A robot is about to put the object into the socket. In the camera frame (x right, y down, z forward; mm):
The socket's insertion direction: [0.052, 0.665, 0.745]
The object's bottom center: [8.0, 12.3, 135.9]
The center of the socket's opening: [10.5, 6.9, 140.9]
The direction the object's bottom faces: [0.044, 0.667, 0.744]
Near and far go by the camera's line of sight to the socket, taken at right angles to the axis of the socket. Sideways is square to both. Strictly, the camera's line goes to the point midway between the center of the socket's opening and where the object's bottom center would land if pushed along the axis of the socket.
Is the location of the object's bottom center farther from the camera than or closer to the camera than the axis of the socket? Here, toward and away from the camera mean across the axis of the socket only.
closer
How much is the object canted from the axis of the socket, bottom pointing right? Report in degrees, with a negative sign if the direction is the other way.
-0.4
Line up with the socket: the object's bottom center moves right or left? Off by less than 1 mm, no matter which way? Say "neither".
right
